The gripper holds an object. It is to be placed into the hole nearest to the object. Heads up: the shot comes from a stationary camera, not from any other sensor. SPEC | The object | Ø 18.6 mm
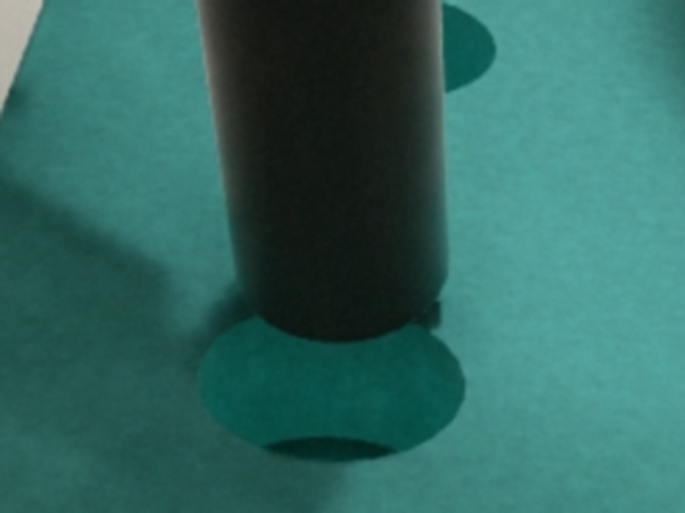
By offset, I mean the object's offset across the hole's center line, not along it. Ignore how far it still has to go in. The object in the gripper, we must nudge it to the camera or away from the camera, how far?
To the camera, 13.5 mm.
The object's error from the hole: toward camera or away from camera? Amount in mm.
Away from camera, 13.5 mm.
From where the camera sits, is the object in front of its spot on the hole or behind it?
behind
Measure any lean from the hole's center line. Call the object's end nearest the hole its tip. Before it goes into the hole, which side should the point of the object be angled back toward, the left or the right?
It should be angled back toward the left.
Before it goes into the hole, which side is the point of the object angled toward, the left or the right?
It's angled toward the right.
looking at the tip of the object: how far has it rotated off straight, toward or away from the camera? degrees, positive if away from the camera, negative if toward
+13.8°
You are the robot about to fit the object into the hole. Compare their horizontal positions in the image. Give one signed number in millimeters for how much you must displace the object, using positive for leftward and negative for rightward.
+0.6 mm
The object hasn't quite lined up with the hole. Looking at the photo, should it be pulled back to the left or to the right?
It should be pulled back to the left.
